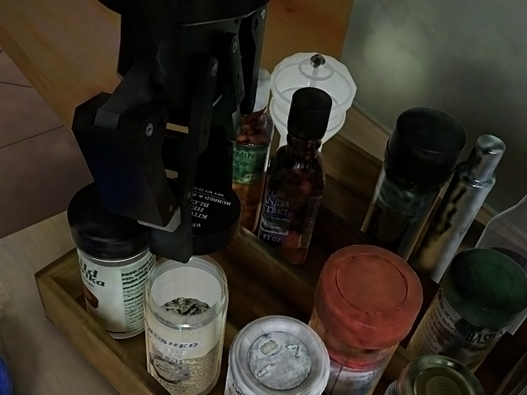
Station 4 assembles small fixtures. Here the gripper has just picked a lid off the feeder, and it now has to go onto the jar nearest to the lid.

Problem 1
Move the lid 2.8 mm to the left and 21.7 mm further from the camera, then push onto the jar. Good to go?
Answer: Not yet. That move goes the wrong way. Swing the lid's top 7° nearer to the camera, pivoting on its bottom. Move the lid 2.8 mm to the left and 21.7 mm nearer to the camera. Then slide it straight on.
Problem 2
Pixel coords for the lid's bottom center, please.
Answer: (194, 223)
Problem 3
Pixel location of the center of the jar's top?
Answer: (186, 282)
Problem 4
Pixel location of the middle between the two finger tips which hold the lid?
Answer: (192, 226)
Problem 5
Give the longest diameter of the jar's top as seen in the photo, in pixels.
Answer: 82
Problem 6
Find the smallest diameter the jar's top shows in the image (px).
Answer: 67
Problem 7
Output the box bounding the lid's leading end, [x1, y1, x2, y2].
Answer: [147, 194, 239, 256]
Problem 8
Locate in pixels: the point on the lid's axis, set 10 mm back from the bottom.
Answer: (194, 209)
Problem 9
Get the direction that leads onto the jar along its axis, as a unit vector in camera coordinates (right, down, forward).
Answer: [-0.11, 0.68, 0.72]
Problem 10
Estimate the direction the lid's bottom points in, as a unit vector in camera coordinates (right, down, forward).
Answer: [-0.12, 0.77, 0.63]
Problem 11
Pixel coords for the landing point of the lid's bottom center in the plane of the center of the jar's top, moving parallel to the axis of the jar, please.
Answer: (192, 251)
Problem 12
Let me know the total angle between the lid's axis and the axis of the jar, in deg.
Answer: 7
